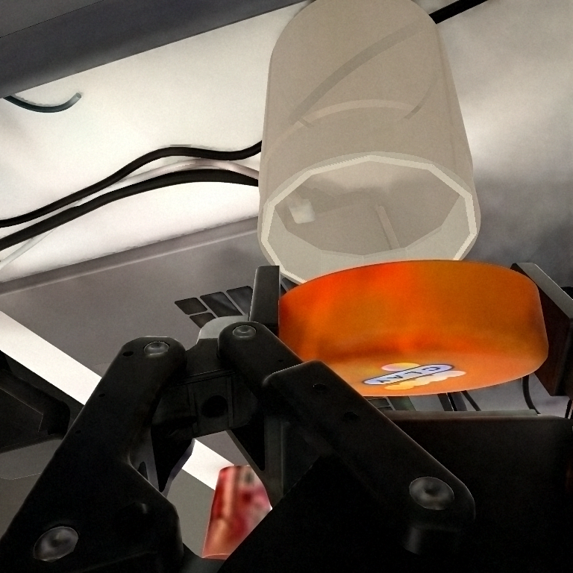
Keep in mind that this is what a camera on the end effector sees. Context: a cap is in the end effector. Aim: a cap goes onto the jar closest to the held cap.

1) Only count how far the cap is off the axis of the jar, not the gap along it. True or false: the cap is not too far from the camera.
False
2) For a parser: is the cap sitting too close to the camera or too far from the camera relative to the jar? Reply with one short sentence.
It is too far from the camera.
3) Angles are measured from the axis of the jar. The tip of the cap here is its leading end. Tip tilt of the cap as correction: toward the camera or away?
As correction, the tip should be tilted 14.7° away from the camera.
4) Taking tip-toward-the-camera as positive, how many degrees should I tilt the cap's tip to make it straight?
-14.7 degrees
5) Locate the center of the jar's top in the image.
(366, 237)
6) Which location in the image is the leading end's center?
(400, 309)
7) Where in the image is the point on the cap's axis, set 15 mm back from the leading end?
(405, 361)
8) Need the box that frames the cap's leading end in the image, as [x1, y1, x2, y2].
[273, 258, 537, 341]
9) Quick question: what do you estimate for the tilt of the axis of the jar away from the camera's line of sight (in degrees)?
49.9 degrees
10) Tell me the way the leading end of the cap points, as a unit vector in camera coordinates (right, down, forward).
[-0.01, -0.94, 0.35]
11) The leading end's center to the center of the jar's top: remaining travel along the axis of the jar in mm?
24.1 mm
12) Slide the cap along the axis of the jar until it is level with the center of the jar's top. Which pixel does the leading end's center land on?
(393, 243)
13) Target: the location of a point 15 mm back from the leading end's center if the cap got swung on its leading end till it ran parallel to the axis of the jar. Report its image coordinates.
(405, 356)
